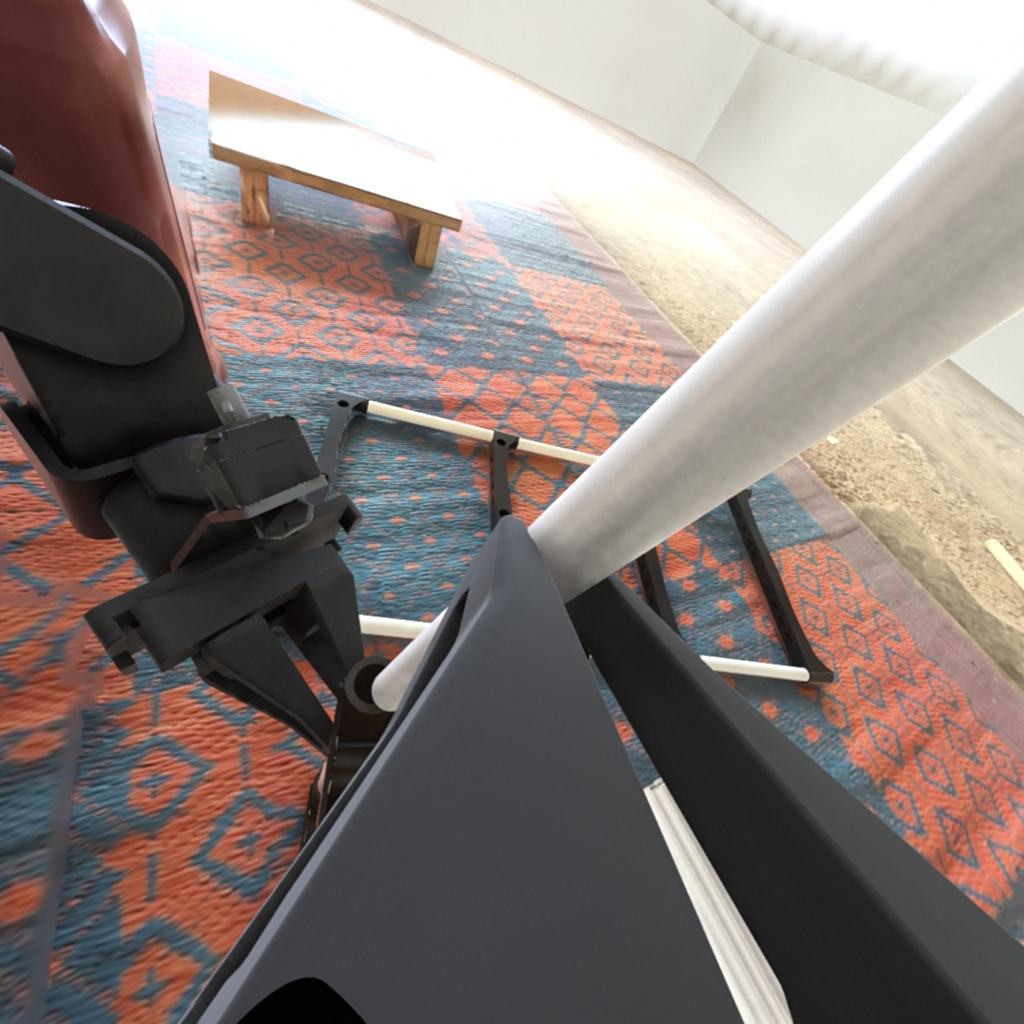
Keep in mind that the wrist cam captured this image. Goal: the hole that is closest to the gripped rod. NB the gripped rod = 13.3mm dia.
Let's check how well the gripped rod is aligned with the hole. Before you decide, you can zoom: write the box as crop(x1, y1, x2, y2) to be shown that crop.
crop(310, 600, 460, 750)
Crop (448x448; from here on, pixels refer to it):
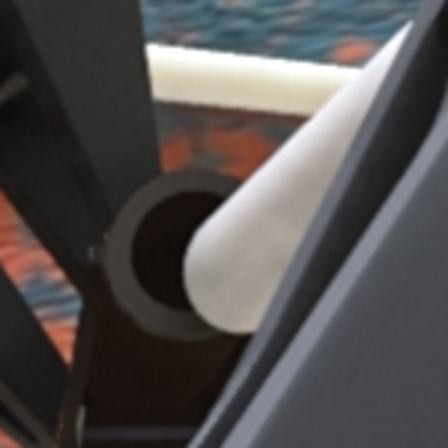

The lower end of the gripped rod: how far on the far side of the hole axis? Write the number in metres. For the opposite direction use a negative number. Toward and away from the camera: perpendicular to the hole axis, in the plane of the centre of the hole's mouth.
-0.0006
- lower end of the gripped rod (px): (245, 267)
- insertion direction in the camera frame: [-0.37, 0.61, 0.70]

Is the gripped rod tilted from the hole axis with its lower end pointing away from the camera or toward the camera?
away
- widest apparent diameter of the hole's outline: 127 px
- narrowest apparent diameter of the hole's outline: 118 px
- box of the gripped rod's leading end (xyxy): [184, 206, 304, 332]

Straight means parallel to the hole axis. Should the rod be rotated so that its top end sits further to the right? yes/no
no
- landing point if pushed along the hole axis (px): (241, 276)
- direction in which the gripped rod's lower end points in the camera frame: [-0.45, 0.49, 0.75]
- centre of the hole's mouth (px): (193, 249)
